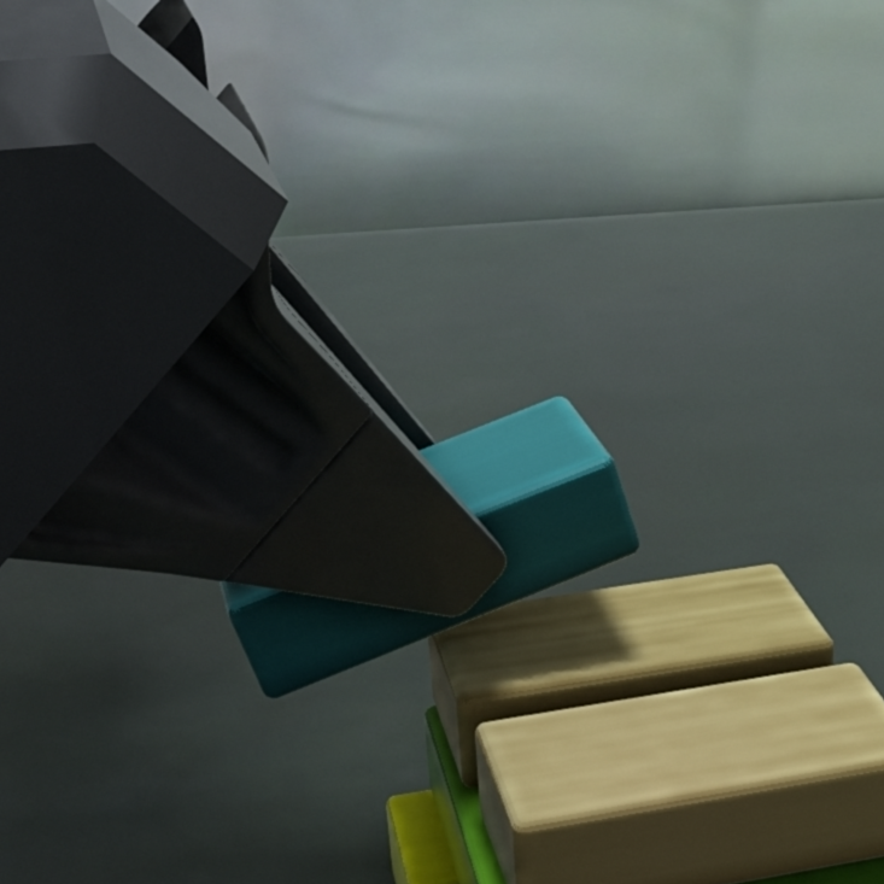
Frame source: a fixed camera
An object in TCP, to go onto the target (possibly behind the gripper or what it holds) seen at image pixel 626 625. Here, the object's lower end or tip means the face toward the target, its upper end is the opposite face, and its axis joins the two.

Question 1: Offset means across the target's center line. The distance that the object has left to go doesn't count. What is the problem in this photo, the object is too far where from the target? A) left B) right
A
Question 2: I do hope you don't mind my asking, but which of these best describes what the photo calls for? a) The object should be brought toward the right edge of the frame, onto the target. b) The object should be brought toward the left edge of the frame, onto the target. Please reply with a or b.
a
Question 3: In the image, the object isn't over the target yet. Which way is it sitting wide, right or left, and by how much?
Left, 27 mm
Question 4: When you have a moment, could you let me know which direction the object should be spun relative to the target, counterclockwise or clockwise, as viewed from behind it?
Clockwise
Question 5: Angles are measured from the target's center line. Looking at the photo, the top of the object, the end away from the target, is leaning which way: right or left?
left
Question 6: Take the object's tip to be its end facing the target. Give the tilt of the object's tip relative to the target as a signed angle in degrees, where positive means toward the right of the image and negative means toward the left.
+14.4°
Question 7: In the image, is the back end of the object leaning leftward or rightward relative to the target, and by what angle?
Leftward, 14.4°
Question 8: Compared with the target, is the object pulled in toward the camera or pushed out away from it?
Pulled in
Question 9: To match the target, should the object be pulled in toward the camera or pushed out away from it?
Pushed out
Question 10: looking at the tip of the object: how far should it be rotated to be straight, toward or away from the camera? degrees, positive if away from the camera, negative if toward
-1.6°
